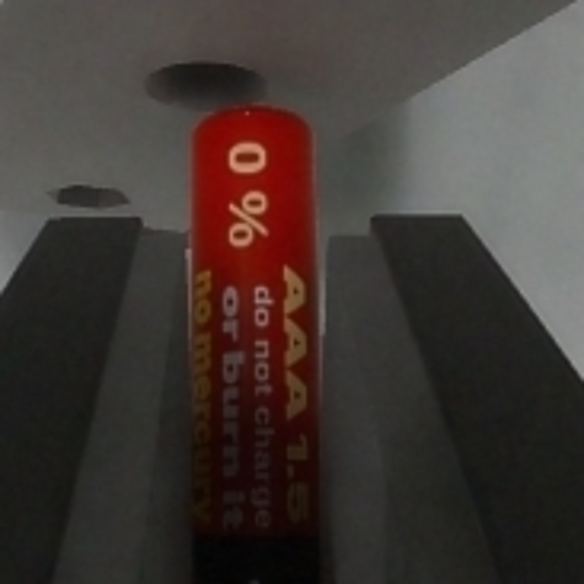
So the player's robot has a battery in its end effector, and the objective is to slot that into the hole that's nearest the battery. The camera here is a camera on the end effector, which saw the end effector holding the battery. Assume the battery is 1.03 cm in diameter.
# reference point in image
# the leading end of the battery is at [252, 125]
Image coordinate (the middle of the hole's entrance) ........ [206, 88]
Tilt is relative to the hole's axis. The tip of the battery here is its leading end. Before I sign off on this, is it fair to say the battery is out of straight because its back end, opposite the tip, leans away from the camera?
No

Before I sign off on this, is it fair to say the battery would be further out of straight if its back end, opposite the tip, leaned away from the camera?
No

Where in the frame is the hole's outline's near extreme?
[205, 61]

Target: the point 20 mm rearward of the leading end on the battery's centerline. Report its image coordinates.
[255, 361]

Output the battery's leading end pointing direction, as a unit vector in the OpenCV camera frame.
[0.00, -0.96, 0.28]

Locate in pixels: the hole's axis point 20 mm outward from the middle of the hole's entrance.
[200, 321]

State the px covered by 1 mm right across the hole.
11.8

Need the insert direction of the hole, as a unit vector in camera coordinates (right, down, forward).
[0.02, -0.98, 0.21]

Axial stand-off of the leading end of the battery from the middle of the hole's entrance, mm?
3 mm

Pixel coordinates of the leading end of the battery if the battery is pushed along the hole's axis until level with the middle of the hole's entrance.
[252, 88]
